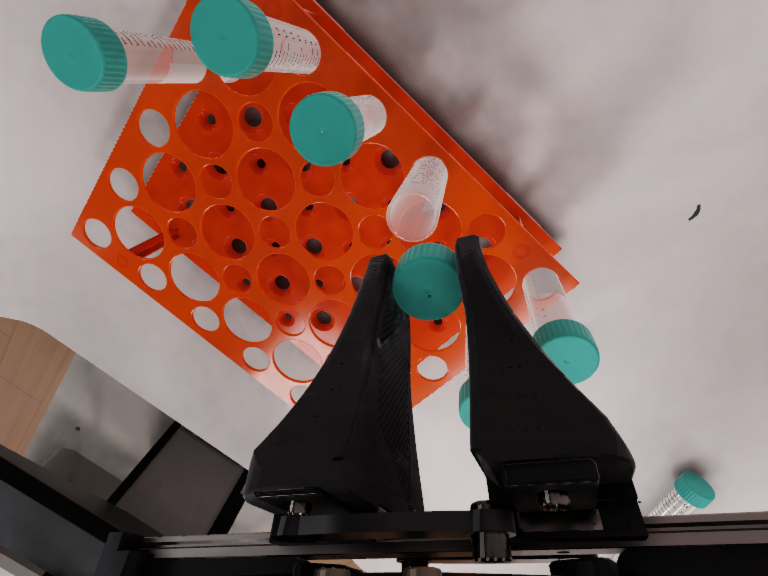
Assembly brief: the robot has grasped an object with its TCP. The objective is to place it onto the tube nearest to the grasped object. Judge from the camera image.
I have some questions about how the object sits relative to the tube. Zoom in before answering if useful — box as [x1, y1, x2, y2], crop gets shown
[320, 160, 530, 370]
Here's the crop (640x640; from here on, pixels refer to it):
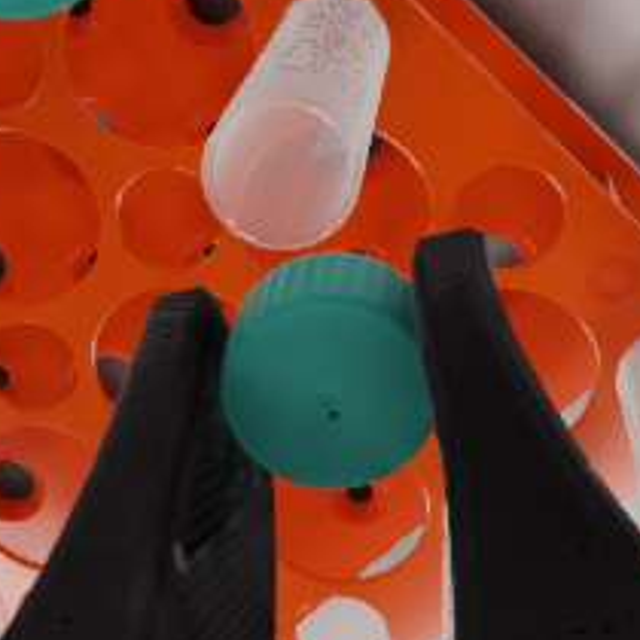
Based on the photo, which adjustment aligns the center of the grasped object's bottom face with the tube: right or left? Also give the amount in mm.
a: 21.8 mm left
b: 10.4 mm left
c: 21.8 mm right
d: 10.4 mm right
b
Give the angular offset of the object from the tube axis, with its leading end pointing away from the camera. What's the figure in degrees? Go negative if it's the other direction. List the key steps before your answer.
Leading end at [335, 350]
10 mm back along its center line: [328, 394]
If it were straight, that would be at [326, 393]
The difference has a component of 0.8 px away from the camera
At about 9.5 px/mm, that's 0.8 / 9.5 = 0.1 mm
Its back end leans asin(0.1 / 10) = 1° that way, so its leading end points toward the camera
Final answer: -1
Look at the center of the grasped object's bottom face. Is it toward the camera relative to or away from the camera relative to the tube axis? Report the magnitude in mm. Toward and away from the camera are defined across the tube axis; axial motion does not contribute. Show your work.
Leading end at [335, 350], tube at [280, 174]
Gap along the axis ≈ 9.4 mm
Pushed straight on, it lands at [342, 315]
Its miss has a component of 119.2 px away from the camera
Scale that way ≈ 8.96 px/mm
Offset = 119.2 / 8.96 = 13.3 mm
Final answer: Away, 13.3 mm
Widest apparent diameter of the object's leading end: 213 px
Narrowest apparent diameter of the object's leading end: 191 px
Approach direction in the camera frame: [0.18, -0.43, 0.89]
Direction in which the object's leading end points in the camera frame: [0.16, -0.44, 0.88]
